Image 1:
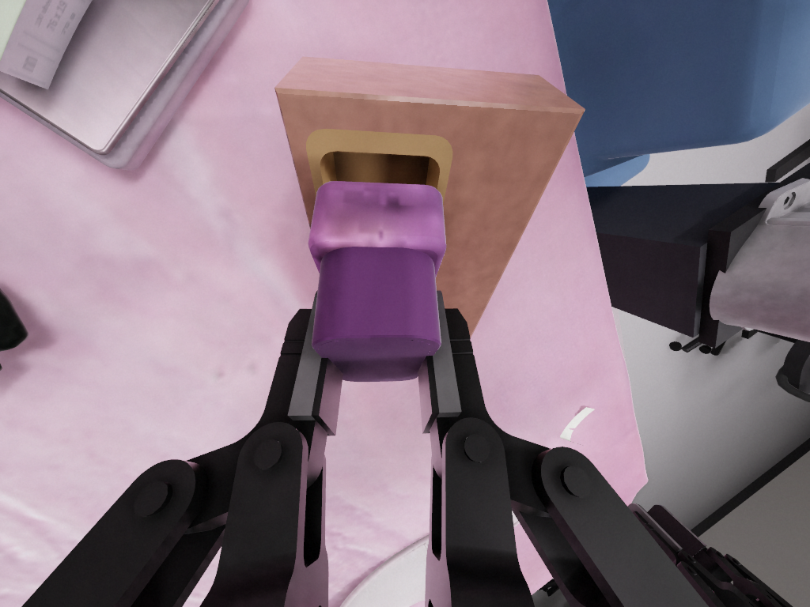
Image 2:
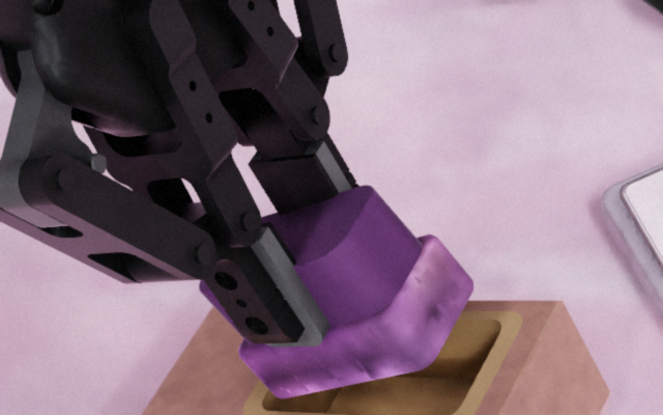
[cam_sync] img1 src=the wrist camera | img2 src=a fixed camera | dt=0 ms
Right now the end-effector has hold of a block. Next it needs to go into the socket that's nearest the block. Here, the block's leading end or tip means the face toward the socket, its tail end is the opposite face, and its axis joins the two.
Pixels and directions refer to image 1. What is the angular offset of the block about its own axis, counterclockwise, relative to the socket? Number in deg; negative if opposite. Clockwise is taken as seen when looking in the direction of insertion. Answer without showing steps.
0

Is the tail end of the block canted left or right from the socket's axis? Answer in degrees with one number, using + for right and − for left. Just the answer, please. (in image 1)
+1

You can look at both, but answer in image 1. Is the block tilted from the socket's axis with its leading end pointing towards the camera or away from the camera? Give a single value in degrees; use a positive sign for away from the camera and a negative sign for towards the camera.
-14

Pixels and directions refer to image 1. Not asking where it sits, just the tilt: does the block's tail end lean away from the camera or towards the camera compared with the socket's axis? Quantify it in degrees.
Away, 14°

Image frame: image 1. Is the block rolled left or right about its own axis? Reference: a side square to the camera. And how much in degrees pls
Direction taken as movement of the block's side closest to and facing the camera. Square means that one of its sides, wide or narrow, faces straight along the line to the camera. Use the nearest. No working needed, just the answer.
0°

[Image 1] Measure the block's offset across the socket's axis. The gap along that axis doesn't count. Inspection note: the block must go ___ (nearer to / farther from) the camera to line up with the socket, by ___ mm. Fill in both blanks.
Farther from, 3 mm

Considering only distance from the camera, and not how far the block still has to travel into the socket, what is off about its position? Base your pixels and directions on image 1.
It is too close to the camera
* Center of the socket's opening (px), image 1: (381,244)
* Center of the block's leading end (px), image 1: (381,253)
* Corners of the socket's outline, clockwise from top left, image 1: (317,150), (442,156), (418,299), (343,298)
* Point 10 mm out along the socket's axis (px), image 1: (380,262)
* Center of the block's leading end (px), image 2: (375,343)
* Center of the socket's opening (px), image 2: (379,365)
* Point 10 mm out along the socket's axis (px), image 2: (363,339)
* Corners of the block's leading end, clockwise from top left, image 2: (324,319), (481,280), (432,370), (274,403)
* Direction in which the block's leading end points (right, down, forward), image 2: [0.62, 0.70, 0.36]
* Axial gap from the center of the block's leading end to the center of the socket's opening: 9 mm
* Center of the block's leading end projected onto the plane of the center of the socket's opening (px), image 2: (389,366)
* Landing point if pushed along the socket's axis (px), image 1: (381,237)

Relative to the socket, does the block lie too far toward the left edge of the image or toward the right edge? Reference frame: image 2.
It lies too far toward the right edge.

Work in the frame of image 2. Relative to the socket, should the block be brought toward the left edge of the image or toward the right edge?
It should be brought toward the left edge.

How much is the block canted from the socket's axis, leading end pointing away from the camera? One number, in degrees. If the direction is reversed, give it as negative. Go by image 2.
-10
